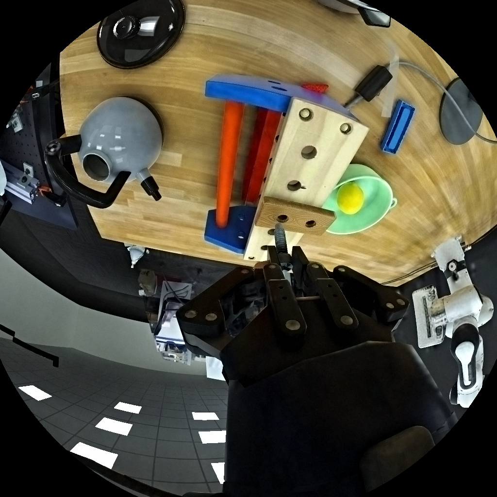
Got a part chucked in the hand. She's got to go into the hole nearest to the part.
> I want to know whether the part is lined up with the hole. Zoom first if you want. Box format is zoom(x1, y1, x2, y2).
zoom(220, 180, 320, 280)
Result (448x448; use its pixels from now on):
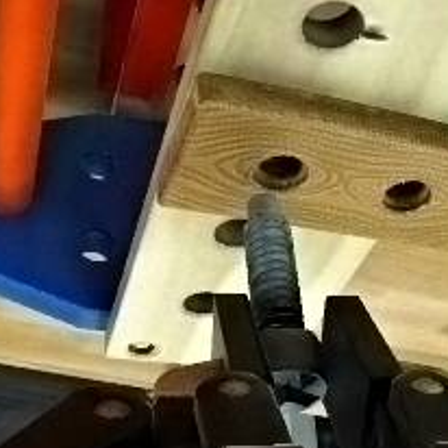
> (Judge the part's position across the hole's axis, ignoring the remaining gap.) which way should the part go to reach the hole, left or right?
right
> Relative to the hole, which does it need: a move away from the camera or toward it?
away
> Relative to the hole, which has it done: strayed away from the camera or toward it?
toward
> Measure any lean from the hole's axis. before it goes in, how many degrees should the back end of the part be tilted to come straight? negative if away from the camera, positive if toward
-6°
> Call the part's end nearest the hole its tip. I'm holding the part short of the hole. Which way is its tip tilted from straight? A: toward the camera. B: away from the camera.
B
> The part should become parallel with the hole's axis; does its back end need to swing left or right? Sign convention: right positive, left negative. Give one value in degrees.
-1
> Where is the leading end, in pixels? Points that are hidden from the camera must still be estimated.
(263, 204)
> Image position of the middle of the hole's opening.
(280, 174)
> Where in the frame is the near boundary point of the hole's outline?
(278, 156)
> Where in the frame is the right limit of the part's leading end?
(281, 202)
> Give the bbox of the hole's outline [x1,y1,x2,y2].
[254, 156, 307, 190]
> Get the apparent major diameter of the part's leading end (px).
35 px
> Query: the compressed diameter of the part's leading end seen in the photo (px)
24 px
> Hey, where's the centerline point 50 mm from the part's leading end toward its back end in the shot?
(284, 384)
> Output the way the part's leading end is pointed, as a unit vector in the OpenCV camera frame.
[0.01, -0.80, 0.60]
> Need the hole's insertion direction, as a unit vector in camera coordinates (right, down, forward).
[0.00, -0.86, 0.51]
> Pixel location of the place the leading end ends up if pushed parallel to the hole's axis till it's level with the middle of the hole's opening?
(259, 171)
